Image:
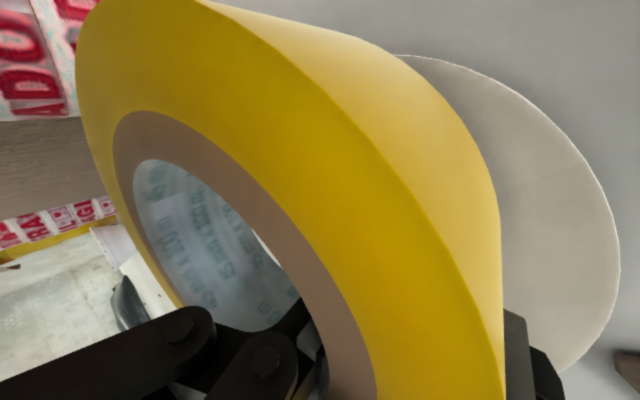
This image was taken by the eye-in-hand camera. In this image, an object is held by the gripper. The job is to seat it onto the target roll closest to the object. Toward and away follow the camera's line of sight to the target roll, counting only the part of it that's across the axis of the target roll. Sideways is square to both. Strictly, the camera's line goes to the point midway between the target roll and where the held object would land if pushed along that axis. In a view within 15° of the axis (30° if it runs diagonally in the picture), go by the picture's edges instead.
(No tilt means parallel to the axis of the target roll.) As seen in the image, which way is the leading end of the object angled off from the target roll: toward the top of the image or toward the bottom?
top

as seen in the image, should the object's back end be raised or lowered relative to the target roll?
it should be raised.

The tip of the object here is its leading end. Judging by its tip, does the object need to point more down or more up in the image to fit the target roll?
down

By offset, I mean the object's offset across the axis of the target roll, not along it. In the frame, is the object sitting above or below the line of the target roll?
Above

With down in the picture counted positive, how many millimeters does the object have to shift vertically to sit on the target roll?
22 mm

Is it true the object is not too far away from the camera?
No

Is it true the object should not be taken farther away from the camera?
Yes
